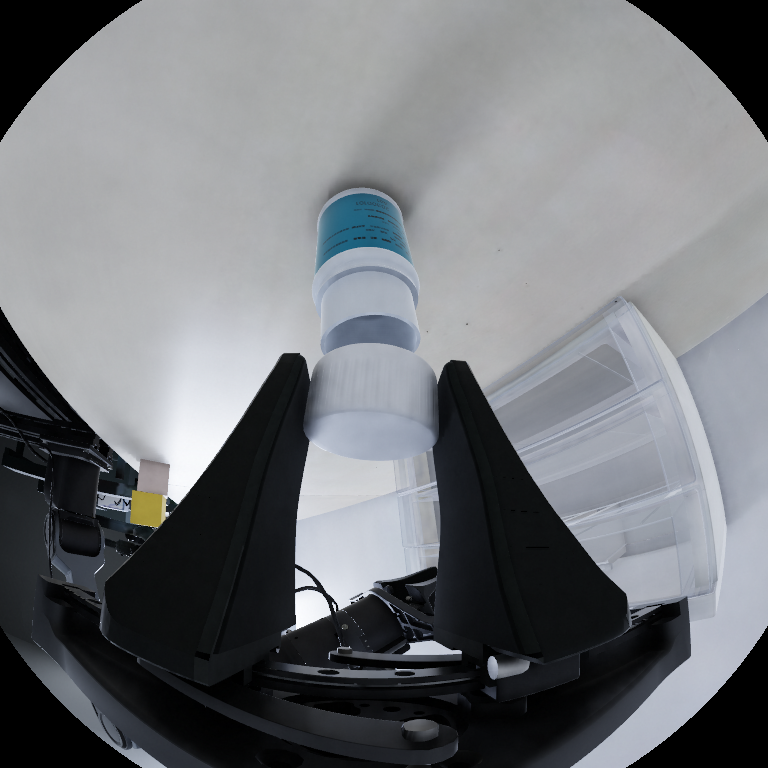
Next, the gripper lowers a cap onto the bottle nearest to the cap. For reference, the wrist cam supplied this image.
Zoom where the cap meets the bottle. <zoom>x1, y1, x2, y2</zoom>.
<zoom>290, 250, 530, 490</zoom>
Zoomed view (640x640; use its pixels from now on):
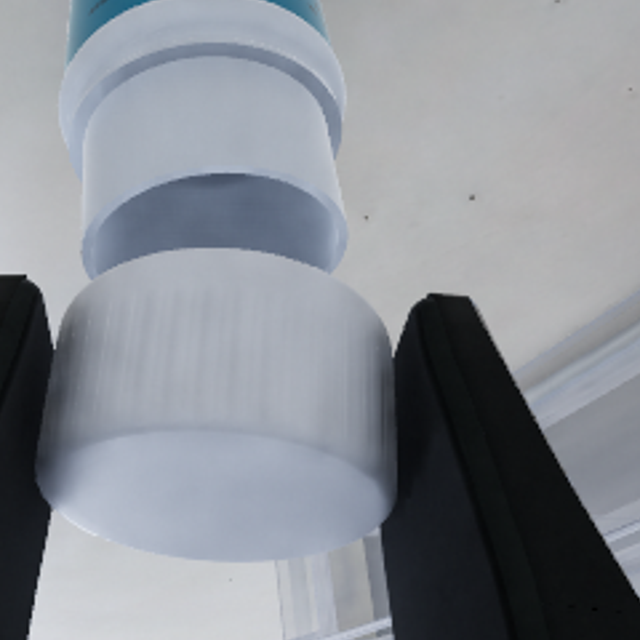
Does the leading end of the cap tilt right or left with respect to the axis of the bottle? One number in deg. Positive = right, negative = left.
8
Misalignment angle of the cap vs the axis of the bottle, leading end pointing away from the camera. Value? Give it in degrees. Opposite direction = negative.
5
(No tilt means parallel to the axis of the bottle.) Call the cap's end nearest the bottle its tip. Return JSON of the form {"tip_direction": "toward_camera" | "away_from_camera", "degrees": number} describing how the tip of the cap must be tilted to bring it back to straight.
{"tip_direction": "toward_camera", "degrees": 5}
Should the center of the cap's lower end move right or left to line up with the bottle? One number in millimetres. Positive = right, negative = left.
0
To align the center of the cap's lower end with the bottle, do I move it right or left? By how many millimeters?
0 mm
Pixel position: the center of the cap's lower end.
[224, 352]
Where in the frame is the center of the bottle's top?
[215, 253]
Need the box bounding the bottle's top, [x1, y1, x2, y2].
[81, 165, 348, 320]
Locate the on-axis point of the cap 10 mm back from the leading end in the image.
[219, 435]
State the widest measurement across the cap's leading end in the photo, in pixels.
332
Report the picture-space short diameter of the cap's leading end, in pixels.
183
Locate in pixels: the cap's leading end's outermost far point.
[230, 429]
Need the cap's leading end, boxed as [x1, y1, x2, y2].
[60, 244, 390, 429]
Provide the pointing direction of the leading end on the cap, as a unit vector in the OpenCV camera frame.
[0.04, -0.84, 0.54]
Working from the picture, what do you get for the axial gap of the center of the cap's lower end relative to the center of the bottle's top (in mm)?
13
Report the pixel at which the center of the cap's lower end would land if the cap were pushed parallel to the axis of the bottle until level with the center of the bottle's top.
[215, 255]
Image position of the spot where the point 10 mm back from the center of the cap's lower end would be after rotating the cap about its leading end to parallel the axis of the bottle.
[233, 438]
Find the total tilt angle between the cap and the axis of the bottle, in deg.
9
